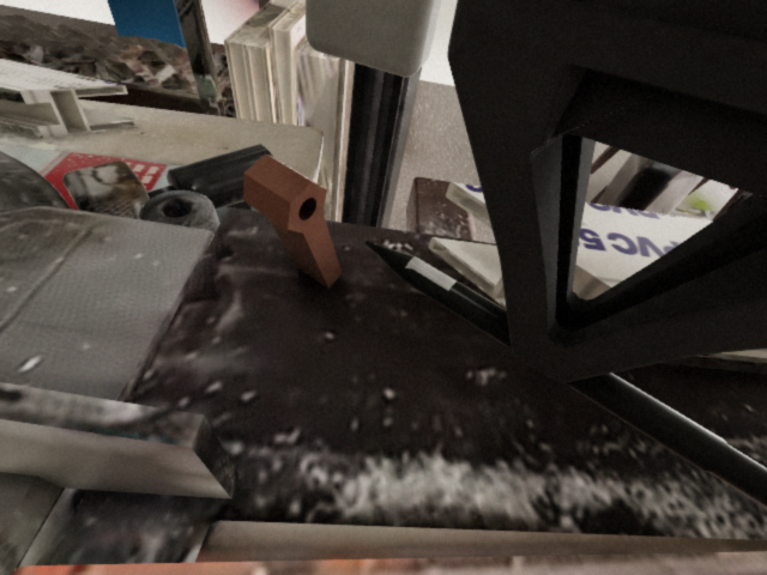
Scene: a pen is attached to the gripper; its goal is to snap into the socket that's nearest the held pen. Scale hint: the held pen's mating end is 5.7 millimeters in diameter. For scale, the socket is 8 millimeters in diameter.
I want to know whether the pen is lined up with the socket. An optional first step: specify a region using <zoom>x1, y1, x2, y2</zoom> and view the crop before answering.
<zoom>270, 150, 440, 320</zoom>
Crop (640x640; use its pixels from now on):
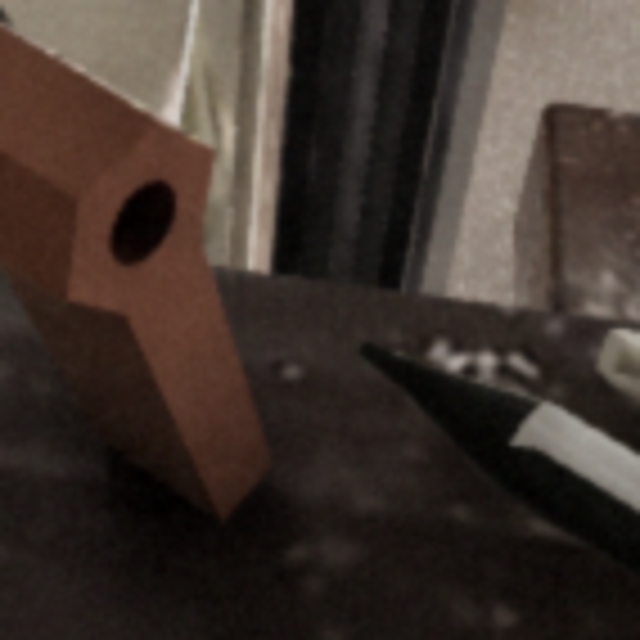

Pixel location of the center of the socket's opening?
[143, 223]

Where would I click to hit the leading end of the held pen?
[363, 348]

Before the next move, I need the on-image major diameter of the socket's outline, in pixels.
94

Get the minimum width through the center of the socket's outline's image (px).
53

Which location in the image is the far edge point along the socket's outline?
[165, 237]

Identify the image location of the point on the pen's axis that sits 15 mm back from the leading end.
[498, 431]

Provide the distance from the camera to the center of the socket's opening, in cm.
12.3 cm

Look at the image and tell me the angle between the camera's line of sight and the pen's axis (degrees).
63

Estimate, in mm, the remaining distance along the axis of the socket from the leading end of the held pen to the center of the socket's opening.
19 mm

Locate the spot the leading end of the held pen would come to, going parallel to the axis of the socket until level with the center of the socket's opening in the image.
[199, 244]

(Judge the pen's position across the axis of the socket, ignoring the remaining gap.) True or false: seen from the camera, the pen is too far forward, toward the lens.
False

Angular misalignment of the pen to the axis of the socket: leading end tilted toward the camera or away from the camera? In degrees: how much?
4° away

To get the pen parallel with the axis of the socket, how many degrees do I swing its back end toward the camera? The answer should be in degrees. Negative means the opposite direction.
-4

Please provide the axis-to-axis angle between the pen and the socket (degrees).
4
